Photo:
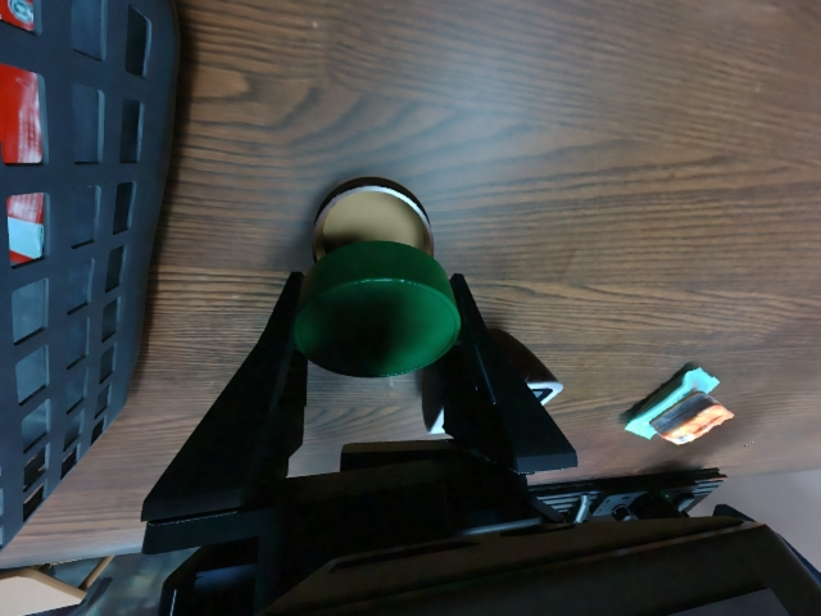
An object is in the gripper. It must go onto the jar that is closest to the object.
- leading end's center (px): x=379, y=303
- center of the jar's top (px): x=375, y=253
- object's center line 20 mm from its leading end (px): x=381, y=339
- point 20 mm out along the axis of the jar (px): x=375, y=266
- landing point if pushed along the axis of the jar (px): x=378, y=288

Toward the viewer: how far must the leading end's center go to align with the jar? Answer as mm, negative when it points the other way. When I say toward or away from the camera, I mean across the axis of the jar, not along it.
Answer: 18.6

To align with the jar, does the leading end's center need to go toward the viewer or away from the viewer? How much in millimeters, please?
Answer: toward, 18.6 mm

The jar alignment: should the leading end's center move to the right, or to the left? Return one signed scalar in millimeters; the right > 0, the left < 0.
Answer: -0.5

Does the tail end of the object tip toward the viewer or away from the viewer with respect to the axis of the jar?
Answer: away
